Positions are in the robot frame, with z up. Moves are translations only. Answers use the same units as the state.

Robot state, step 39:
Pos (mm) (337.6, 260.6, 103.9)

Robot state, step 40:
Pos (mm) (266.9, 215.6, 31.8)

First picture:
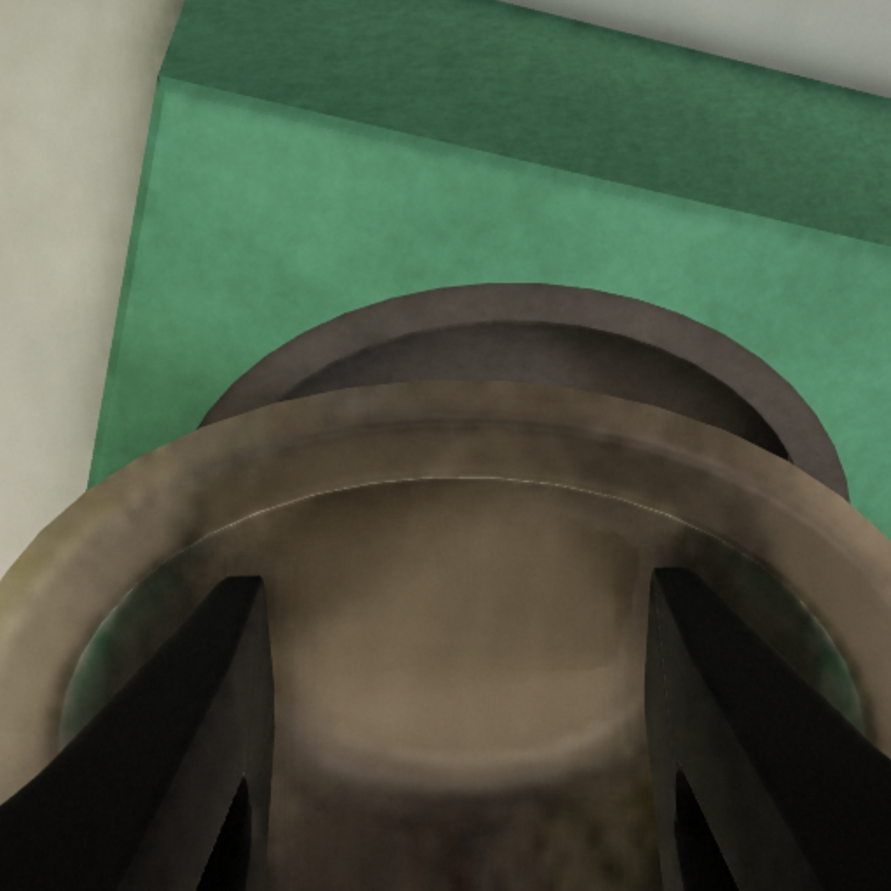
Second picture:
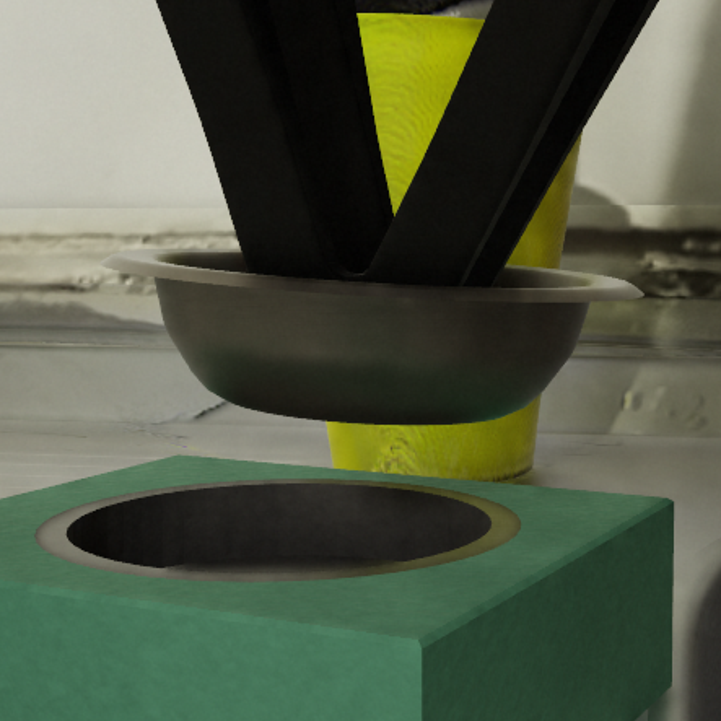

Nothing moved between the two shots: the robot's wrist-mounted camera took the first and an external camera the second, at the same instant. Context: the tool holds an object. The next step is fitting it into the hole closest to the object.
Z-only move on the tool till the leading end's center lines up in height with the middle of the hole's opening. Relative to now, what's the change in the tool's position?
(0.0, 0.0, -15.2)

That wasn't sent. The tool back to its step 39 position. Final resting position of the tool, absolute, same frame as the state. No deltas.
(337.6, 260.6, 103.9)
